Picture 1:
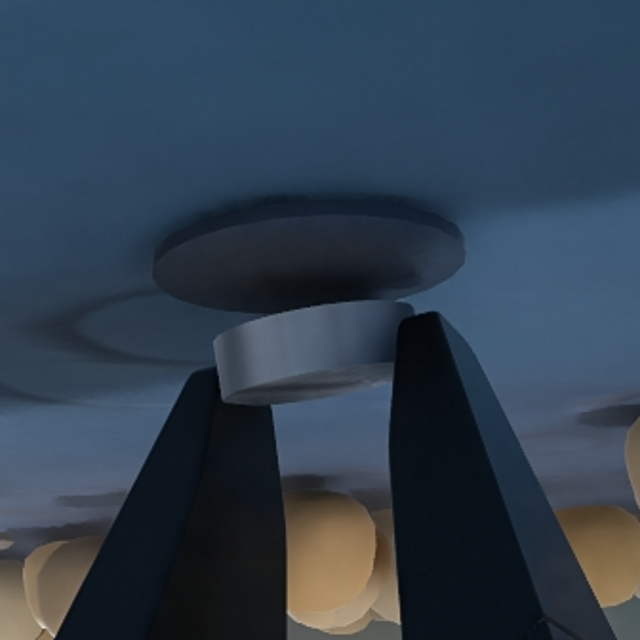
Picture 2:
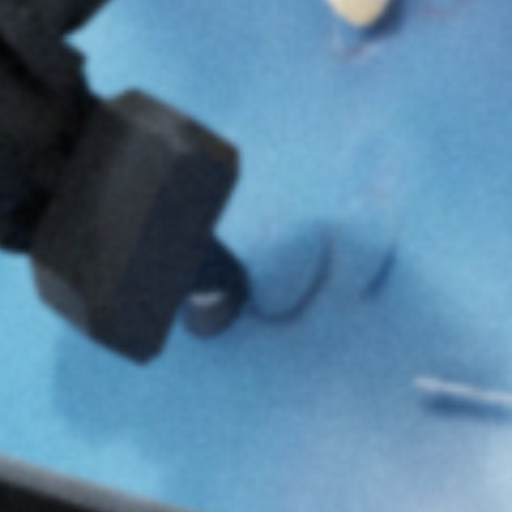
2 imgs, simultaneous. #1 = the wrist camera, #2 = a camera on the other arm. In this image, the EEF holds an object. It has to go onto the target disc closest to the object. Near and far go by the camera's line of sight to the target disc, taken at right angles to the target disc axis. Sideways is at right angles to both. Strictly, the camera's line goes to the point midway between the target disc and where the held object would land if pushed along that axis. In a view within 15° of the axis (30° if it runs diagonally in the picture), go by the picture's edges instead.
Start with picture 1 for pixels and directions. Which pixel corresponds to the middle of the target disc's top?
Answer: (308, 271)

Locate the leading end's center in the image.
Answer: (313, 326)

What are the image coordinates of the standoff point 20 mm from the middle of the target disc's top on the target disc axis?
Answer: (321, 477)

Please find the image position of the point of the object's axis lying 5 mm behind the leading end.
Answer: (322, 376)

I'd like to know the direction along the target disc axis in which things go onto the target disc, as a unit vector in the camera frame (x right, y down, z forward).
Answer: [-0.05, -0.96, 0.26]

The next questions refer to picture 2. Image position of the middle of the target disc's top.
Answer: (212, 294)

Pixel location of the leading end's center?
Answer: (214, 278)

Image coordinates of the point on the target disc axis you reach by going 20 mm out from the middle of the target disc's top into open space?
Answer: (176, 262)

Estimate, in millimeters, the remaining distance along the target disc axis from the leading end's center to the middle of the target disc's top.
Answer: 4.3 mm

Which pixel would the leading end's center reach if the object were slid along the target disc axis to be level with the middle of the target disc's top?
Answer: (222, 285)

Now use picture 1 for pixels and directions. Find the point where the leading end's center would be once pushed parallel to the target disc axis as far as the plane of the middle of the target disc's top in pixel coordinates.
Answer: (310, 285)

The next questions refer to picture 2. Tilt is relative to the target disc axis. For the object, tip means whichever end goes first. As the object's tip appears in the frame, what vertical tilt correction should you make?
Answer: Tip tilted up

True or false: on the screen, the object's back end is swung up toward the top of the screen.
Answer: True

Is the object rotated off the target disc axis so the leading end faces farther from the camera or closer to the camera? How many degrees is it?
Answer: Closer, 4.2°

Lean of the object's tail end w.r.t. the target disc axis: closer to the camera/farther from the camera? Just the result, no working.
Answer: Farther

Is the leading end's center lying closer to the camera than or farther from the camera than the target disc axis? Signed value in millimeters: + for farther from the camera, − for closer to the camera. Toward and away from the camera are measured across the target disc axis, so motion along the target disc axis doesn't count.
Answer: -1.3
